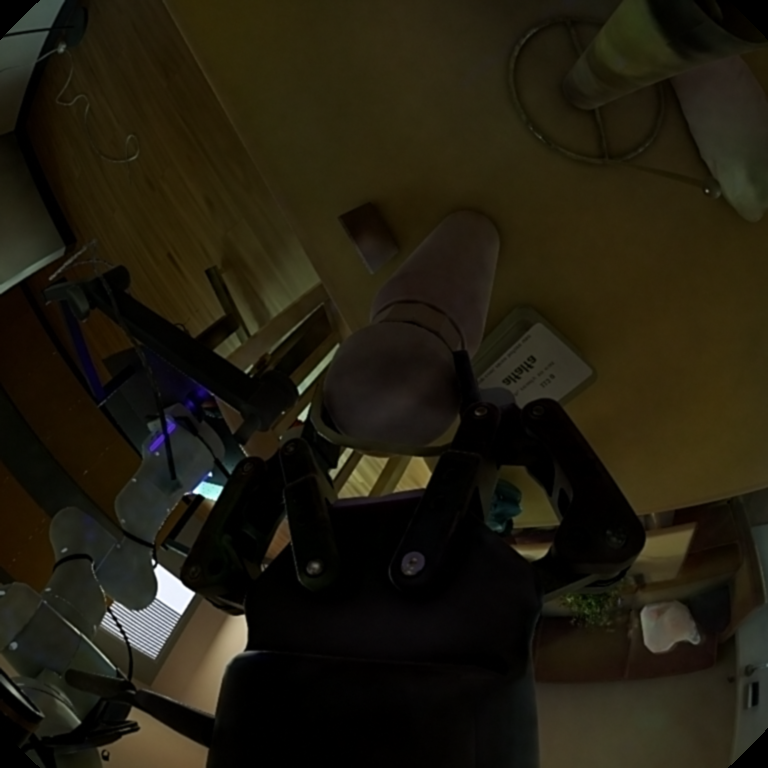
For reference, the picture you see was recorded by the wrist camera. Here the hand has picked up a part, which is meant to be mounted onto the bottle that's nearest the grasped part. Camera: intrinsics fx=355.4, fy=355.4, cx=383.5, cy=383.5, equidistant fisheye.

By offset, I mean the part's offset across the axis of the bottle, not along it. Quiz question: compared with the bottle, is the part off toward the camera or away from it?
Toward it
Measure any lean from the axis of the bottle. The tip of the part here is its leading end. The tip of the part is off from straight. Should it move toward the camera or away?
toward
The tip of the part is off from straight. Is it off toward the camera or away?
away
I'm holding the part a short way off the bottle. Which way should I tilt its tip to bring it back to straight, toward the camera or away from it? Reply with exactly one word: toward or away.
toward
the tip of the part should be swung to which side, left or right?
right
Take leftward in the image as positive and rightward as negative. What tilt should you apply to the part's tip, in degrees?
-13°
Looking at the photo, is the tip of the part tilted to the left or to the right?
To the left.
